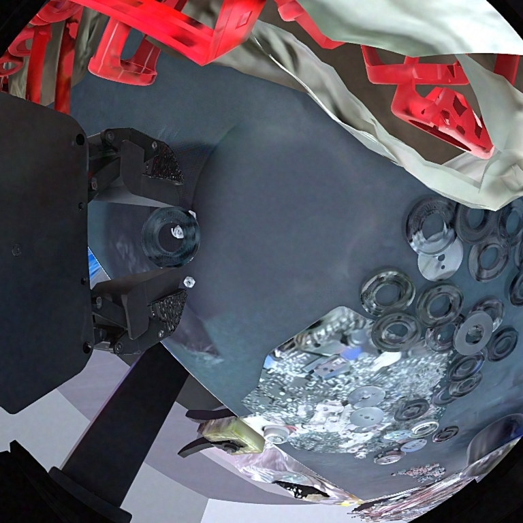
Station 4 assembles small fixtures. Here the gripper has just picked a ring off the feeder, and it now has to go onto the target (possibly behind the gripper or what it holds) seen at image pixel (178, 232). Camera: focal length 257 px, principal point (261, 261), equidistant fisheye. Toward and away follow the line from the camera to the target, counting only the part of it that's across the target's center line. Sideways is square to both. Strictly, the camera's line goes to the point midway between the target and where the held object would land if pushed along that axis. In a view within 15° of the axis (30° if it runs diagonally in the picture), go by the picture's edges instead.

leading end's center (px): (171, 237)
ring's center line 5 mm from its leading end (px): (169, 237)
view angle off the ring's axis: 21°
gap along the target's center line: 10.7 mm
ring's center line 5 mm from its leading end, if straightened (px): (168, 239)
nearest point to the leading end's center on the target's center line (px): (172, 237)
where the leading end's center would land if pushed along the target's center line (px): (178, 232)

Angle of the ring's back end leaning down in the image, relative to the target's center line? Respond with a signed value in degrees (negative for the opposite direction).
-12

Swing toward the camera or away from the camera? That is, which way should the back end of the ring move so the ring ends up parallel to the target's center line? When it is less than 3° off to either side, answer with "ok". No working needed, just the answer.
away

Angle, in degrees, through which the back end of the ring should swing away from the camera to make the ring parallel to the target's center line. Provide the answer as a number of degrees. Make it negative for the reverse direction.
+19
